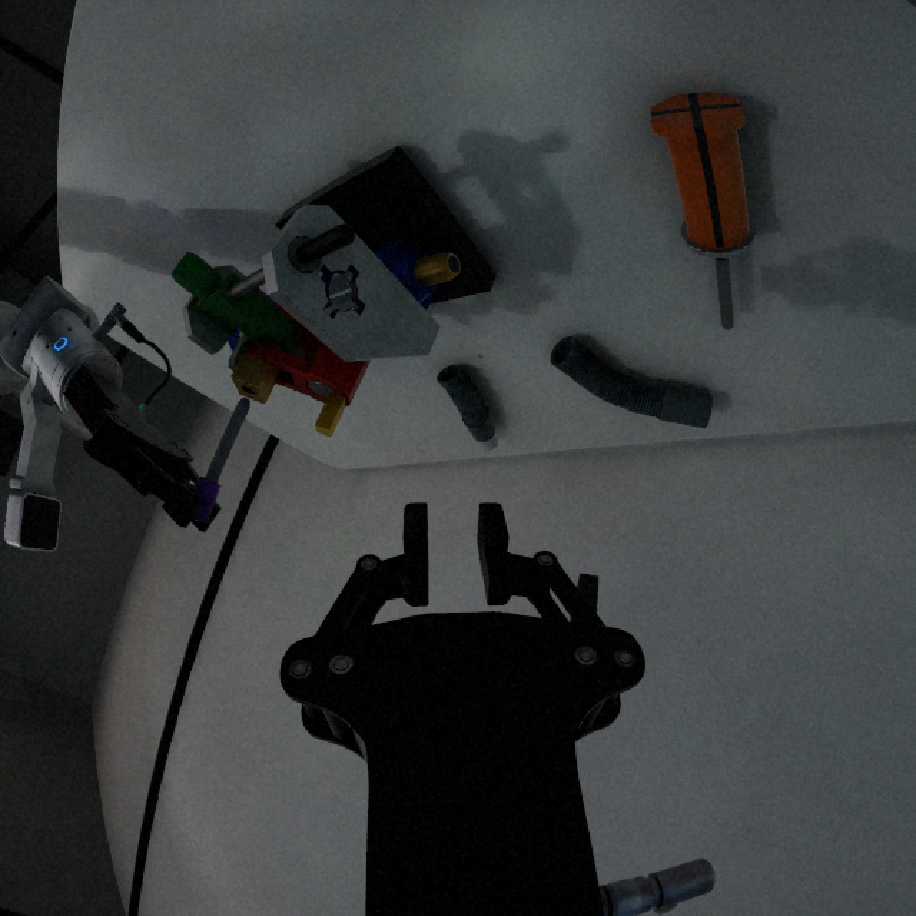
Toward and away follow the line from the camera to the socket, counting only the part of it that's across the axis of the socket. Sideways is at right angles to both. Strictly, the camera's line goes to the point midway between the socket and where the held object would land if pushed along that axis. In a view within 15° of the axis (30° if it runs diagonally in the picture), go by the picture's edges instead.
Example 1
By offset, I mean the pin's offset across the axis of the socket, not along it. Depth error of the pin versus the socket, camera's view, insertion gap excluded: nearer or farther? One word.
farther

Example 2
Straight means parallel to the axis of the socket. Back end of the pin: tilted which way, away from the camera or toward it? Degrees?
Away from the camera, 9°

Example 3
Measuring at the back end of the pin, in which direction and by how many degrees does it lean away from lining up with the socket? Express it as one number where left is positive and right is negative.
-2°

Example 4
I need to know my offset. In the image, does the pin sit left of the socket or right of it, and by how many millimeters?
Right of it, 1.6 mm

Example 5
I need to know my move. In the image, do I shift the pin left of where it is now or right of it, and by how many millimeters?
Left of it, 1.6 mm

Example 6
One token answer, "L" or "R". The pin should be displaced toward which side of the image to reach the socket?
L
